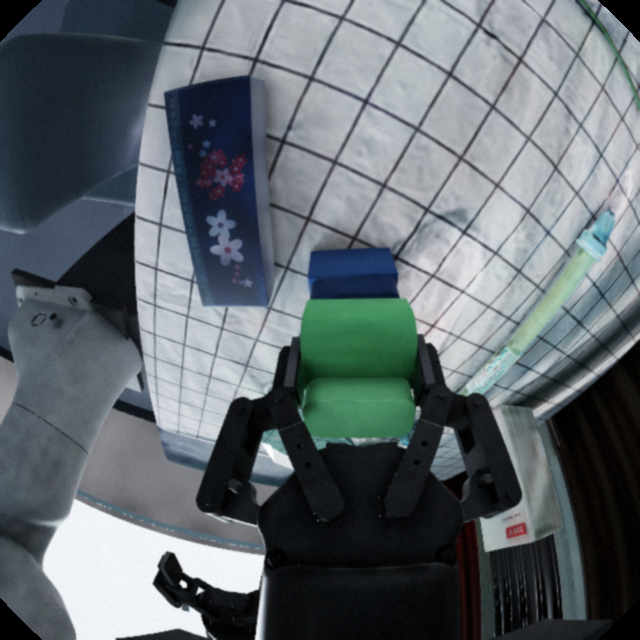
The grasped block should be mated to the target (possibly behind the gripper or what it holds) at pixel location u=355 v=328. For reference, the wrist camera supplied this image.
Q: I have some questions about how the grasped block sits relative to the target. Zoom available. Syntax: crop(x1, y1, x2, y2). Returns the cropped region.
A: crop(200, 210, 430, 440)
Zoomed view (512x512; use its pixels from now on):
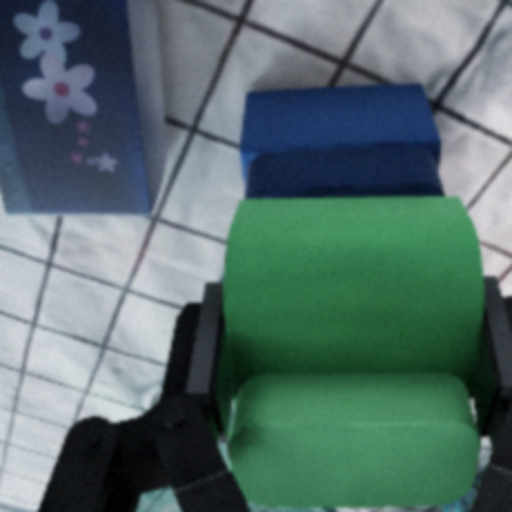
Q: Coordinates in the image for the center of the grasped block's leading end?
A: (350, 295)
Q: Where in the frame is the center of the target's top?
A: (346, 263)
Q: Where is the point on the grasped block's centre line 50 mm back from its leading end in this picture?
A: (355, 400)
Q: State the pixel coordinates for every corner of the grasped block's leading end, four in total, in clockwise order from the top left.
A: (238, 198), (460, 195), (444, 378), (252, 380)
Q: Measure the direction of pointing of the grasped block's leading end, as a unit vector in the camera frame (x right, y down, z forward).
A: [0.08, -0.42, 0.91]
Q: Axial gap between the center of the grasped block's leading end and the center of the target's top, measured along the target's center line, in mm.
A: 13 mm
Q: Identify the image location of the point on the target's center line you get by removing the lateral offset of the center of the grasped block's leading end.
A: (348, 293)
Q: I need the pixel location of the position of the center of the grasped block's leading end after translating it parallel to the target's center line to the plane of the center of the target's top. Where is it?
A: (347, 265)
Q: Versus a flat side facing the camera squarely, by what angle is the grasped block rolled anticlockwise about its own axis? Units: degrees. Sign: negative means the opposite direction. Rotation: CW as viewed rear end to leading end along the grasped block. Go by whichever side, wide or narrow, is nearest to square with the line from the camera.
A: -3
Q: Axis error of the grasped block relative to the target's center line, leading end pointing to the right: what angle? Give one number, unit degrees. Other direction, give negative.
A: 1
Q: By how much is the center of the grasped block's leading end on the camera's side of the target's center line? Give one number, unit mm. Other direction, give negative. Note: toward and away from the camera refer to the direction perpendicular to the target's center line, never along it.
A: -1
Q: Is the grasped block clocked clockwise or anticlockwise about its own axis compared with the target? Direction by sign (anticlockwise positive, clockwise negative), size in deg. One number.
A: -1
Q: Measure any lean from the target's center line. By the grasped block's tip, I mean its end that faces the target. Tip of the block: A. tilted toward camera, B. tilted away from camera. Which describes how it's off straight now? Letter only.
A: B
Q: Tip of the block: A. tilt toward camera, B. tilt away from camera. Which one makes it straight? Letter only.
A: A
